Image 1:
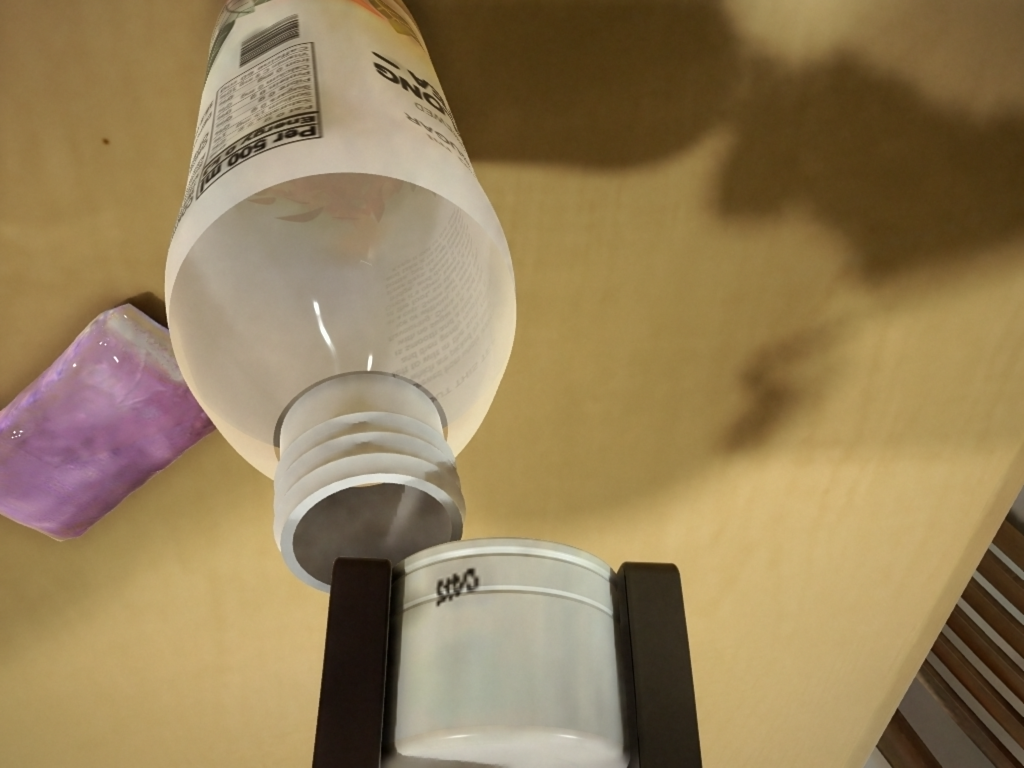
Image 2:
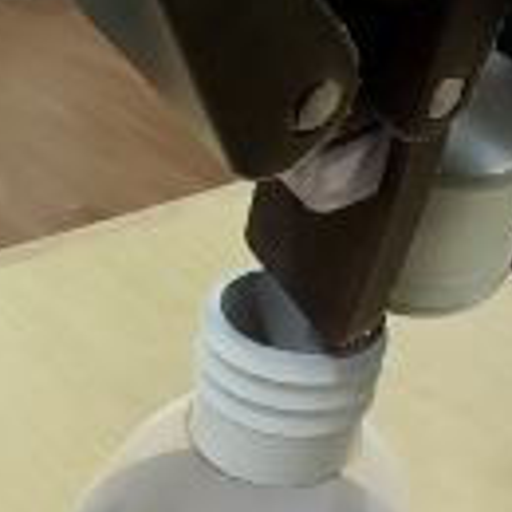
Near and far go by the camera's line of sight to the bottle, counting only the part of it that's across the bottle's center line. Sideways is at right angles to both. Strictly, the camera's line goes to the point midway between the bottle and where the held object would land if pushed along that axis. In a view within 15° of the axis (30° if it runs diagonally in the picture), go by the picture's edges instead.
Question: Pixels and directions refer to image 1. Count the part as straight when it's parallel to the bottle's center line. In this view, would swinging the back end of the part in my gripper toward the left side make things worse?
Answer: Yes

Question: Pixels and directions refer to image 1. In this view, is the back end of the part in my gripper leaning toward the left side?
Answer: Yes

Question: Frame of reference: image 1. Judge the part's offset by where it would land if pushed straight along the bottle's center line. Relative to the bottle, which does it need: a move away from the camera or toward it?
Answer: toward

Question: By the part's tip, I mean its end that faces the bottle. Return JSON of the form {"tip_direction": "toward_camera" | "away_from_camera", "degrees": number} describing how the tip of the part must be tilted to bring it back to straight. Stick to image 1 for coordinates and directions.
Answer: {"tip_direction": "away_from_camera", "degrees": 13}

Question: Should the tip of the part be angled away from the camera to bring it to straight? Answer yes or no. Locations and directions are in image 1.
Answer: yes

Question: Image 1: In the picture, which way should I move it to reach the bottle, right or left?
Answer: left
